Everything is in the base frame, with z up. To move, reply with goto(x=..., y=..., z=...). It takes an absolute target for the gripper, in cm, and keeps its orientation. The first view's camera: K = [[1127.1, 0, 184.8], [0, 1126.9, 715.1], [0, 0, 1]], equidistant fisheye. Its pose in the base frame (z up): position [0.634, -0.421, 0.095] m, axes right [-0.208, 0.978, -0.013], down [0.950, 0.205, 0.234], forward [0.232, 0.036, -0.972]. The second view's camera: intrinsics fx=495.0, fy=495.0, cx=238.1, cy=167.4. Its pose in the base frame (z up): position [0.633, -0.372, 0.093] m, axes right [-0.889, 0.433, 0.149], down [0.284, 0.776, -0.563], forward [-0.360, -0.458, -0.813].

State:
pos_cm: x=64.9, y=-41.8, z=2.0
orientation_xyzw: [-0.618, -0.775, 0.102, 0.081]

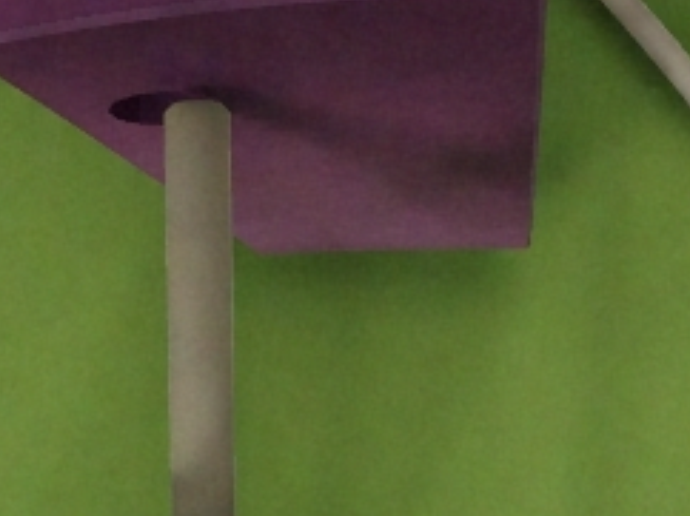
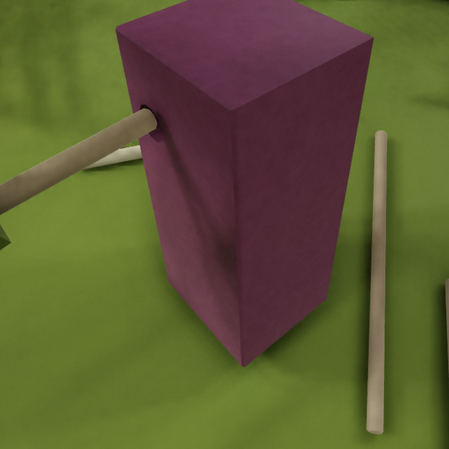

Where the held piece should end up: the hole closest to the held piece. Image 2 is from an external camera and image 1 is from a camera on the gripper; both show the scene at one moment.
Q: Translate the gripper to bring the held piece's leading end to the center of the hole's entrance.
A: goto(x=64.8, y=-42.0, z=1.5)
